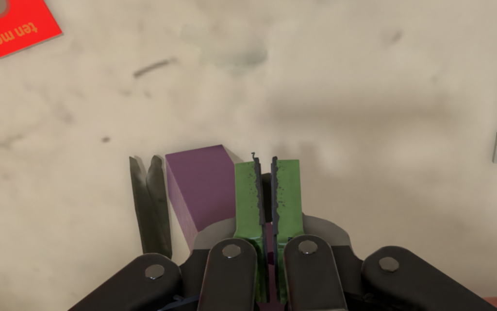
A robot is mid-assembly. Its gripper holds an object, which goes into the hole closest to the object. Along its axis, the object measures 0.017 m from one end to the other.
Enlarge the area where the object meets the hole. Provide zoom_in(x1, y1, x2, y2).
zoom_in(210, 150, 340, 280)
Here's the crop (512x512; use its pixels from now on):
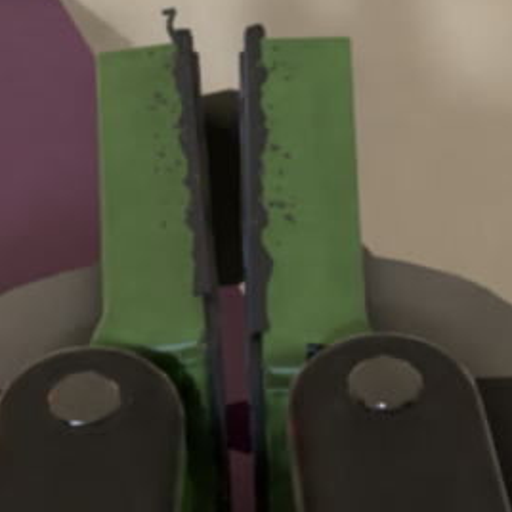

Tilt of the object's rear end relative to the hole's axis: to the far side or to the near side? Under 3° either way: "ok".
Far side

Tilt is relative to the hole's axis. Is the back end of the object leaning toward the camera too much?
No

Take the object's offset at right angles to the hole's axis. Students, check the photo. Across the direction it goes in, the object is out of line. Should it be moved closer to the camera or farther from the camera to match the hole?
Closer

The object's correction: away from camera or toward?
Toward the camera.

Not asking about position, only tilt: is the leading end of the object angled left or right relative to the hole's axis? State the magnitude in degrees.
0°
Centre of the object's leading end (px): (223, 276)
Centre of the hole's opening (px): (247, 426)
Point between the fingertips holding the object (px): (230, 136)
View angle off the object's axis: 57°
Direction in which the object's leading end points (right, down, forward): [-0.02, 0.90, 0.44]
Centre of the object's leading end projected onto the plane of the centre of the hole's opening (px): (216, 410)
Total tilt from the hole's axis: 7°
